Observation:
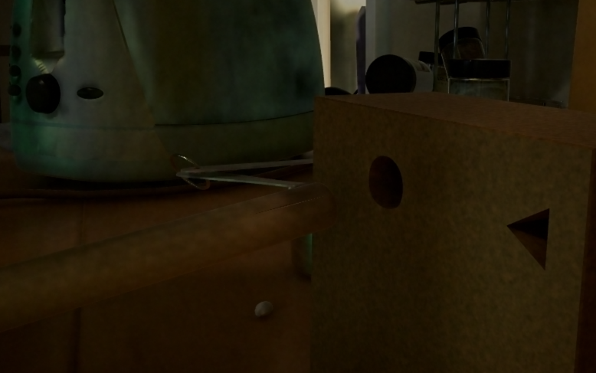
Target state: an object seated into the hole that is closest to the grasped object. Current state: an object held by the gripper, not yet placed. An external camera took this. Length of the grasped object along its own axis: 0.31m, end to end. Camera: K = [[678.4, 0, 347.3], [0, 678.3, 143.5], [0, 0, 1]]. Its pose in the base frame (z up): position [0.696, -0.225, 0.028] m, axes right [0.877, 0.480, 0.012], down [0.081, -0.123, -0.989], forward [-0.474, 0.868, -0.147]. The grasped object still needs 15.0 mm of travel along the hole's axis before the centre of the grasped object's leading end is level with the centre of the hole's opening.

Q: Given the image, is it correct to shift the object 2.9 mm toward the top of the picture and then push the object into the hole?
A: No. Tilt the object's back end 7.3 deg toward the top of the picture and 2.2 deg toward the viewer, pivoting on its leading end. Then make that move, and guide it straight in.
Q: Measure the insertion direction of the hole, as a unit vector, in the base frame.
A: [0.49, 0.87, 0.00]
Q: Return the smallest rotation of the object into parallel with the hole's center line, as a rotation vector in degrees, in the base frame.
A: [-7, 4, 0]
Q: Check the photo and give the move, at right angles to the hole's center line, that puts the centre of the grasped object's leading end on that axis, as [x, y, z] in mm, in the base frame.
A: [-0.3, 0.2, 3.0]
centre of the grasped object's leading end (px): [330, 203]
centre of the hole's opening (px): [385, 183]
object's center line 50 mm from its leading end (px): [98, 269]
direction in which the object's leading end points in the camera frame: [0.84, -0.20, 0.50]
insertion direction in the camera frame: [0.85, -0.07, 0.53]
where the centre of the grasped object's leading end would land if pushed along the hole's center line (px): [385, 196]
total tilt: 7.7 deg
